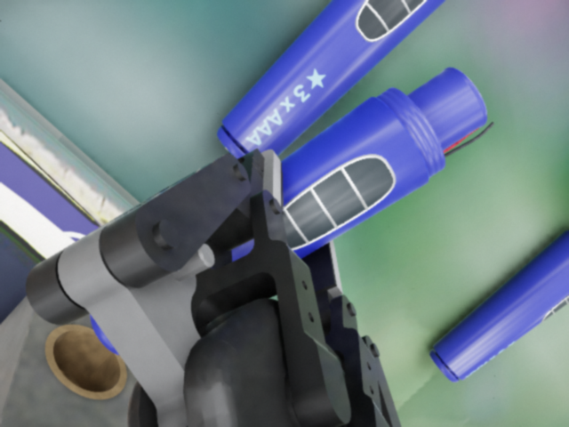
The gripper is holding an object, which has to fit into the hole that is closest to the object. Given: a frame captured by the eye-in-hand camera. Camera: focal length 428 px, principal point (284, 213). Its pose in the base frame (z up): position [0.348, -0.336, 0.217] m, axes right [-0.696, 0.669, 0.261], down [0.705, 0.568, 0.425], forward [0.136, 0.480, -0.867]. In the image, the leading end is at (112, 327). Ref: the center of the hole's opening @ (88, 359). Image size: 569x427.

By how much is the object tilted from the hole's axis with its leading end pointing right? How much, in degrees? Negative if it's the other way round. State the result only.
-12
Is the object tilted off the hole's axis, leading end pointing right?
No
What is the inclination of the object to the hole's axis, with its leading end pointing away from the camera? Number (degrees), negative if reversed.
-1
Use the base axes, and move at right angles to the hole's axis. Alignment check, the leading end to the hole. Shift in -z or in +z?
-z
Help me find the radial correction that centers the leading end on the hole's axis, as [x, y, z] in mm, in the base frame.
[0.0, 7.9, -13.1]
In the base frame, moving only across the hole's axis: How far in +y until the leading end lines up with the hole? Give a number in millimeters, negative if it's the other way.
7.9
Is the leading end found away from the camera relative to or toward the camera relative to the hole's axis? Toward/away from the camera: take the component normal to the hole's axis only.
Toward
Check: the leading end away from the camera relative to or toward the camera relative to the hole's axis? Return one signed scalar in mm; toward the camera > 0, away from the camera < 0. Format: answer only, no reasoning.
15.2
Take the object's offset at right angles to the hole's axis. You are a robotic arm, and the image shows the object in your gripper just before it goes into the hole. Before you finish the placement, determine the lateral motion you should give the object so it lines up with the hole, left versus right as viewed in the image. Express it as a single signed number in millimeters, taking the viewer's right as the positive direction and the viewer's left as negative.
+2.1 mm
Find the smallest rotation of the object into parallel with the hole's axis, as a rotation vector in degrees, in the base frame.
[0, -4, 12]
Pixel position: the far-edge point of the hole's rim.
(104, 342)
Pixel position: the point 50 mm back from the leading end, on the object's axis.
(208, 265)
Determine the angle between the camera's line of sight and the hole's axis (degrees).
53°
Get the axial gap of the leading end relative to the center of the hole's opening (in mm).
30.1 mm
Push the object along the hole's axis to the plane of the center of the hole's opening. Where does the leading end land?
(68, 374)
